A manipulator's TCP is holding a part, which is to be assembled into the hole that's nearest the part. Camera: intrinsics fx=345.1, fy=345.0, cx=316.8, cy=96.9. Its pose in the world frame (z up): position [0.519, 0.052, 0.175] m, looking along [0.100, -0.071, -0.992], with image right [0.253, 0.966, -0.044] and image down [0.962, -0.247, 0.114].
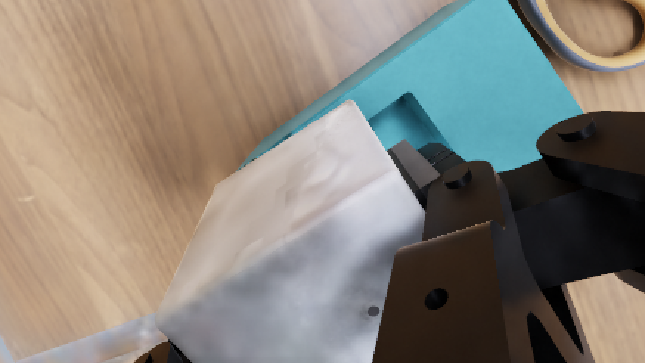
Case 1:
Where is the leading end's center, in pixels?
x=325, y=201
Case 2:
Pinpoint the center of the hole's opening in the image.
x=389, y=200
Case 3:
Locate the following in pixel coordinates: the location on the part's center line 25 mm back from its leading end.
x=333, y=250
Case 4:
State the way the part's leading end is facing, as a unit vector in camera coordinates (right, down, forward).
[-0.06, -0.24, 0.97]
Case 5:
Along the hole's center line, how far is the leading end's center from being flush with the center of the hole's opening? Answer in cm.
0.7 cm
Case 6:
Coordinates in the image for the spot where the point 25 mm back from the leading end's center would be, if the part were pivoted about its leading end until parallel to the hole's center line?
x=324, y=239
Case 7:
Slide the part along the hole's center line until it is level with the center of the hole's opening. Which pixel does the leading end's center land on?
x=326, y=194
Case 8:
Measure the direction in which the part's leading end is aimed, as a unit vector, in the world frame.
[-0.15, -0.07, -0.99]
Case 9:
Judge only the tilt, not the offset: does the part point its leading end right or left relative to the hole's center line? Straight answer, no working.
left
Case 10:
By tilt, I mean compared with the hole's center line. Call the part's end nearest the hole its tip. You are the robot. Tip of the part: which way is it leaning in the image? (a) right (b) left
b
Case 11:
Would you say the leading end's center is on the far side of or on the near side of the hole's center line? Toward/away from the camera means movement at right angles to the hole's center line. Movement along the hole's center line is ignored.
near side
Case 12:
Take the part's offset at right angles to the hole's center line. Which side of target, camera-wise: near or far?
Near.
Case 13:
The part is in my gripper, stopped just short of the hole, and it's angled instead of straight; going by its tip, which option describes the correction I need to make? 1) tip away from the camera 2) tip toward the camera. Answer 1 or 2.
1
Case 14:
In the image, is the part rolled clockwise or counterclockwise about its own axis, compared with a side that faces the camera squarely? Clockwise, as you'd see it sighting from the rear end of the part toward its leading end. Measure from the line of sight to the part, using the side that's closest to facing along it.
counterclockwise
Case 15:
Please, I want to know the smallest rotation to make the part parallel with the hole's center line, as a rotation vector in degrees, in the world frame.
[4, -9, 0]
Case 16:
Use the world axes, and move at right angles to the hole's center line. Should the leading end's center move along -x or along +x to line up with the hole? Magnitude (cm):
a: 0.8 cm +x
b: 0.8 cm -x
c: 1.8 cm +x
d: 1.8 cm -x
a
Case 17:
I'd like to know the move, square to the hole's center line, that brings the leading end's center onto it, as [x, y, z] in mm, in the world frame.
[7.7, 21.8, 0.0]
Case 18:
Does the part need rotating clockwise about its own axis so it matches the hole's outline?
no
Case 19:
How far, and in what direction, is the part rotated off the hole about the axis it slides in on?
4 degrees clockwise
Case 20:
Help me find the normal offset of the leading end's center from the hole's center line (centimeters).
2.3
